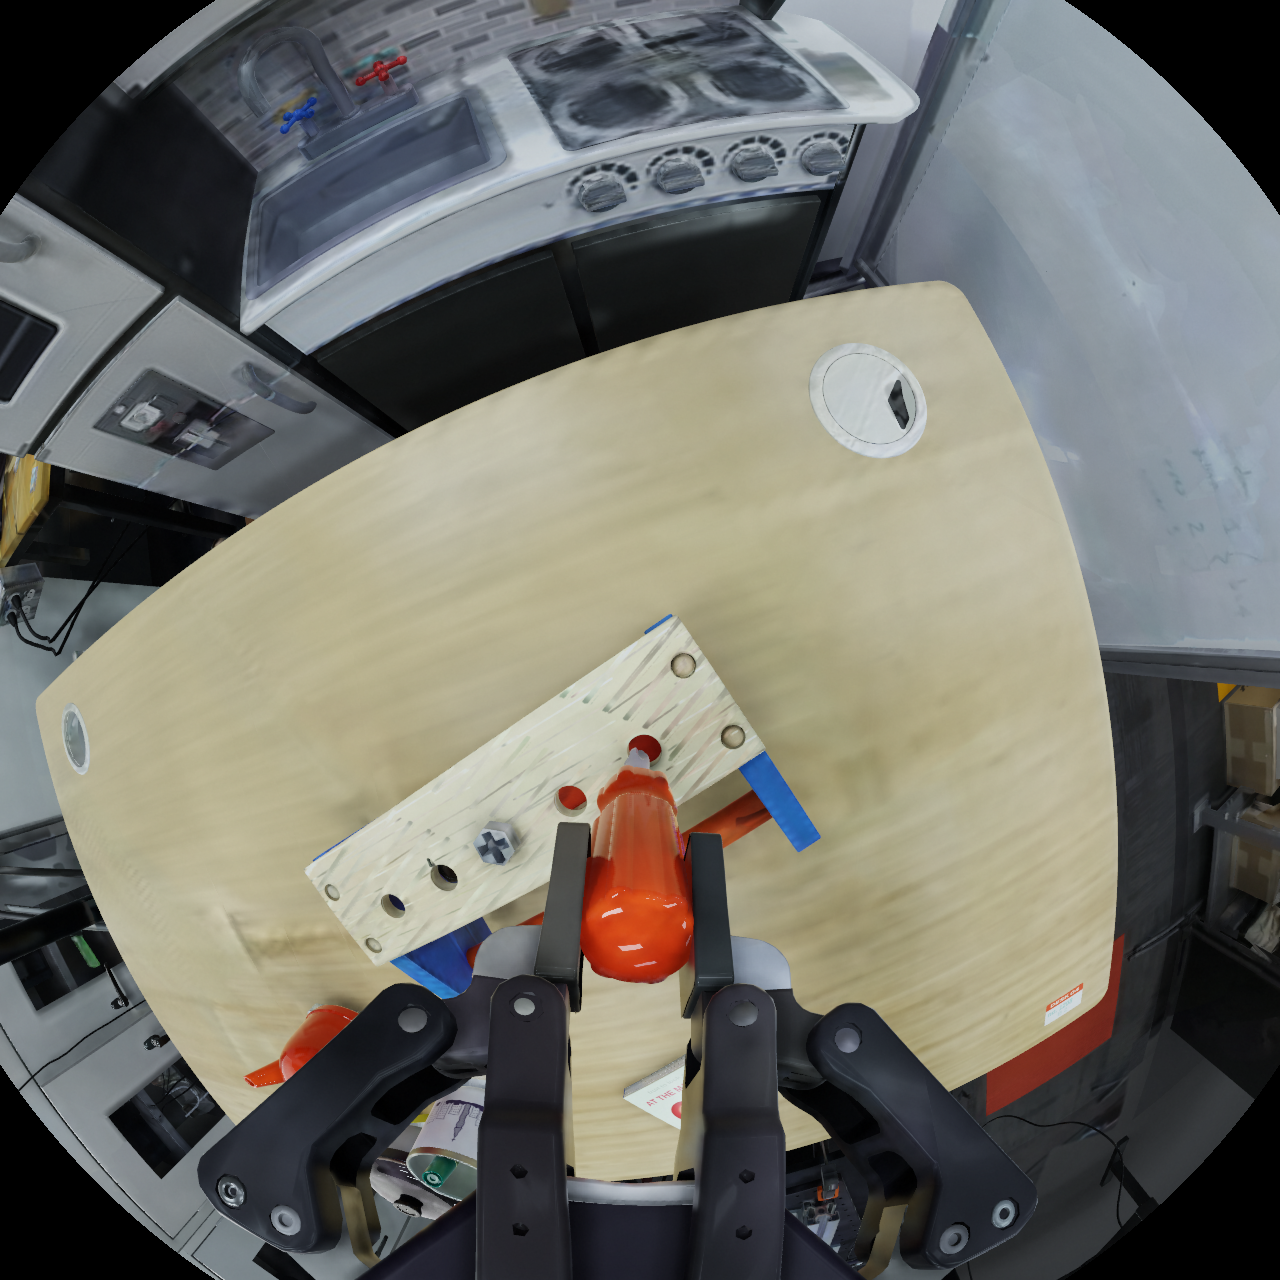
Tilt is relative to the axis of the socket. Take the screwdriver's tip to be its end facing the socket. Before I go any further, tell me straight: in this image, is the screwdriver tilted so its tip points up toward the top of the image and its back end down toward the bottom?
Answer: Yes
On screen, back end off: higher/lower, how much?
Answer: Lower, 3°
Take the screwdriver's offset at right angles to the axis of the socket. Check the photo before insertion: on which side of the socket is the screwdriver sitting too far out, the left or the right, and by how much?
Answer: The left, 3 mm
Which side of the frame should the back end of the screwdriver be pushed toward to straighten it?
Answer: Left
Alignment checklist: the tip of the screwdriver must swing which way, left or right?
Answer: right
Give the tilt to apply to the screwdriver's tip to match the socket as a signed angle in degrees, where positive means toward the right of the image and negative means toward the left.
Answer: +4°
